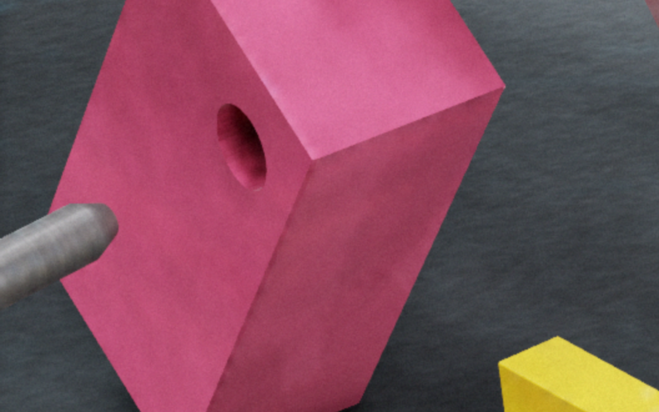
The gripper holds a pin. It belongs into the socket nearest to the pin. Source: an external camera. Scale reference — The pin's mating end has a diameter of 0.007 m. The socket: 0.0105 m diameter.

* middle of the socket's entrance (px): x=241, y=147
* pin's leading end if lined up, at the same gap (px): x=105, y=199

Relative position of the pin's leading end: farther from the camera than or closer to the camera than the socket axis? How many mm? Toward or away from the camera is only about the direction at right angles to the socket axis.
farther, 2 mm

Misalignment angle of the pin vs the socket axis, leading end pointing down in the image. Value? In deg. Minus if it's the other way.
-5

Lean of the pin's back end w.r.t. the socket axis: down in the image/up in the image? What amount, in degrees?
down, 5°

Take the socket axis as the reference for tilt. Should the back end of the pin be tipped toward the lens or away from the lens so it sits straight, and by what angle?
Away from the lens, 12°
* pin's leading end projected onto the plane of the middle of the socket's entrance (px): x=242, y=166
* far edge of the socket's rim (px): x=223, y=154
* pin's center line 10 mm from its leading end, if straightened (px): x=29, y=249
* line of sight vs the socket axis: 65°
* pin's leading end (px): x=107, y=219
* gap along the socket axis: 18 mm
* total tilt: 13°
